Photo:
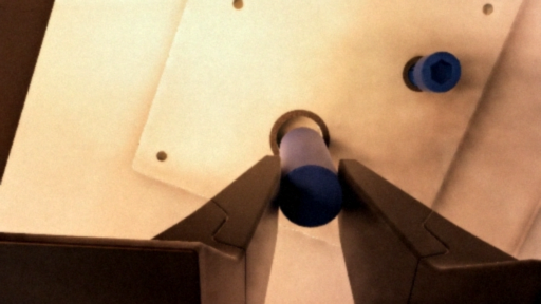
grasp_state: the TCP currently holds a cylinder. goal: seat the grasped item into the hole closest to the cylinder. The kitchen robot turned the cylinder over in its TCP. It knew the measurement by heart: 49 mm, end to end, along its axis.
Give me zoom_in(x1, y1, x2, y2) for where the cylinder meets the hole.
zoom_in(220, 80, 360, 220)
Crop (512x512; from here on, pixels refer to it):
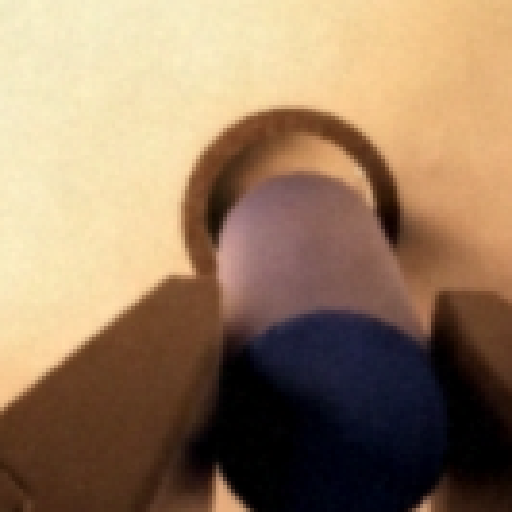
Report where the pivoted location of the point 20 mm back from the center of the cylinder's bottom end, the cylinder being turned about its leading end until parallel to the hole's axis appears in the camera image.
(317, 283)
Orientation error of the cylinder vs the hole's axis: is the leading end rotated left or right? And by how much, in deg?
1.3 degrees right
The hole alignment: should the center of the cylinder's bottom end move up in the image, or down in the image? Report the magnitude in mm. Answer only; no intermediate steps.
2.5 mm up
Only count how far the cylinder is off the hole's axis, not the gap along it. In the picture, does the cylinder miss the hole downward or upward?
It misses downward in the picture.
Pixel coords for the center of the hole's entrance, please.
(290, 218)
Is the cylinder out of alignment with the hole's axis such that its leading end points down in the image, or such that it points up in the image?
Up
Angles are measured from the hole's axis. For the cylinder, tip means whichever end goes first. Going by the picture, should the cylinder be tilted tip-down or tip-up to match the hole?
tip-down
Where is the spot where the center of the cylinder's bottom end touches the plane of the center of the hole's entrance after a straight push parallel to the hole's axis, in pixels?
(297, 243)
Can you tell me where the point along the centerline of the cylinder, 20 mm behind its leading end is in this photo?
(312, 308)
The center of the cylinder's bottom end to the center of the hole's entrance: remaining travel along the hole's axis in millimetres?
Can't tell exactly when looking along the axis: probably 1 to 17 mm. A look from the side would settle it.
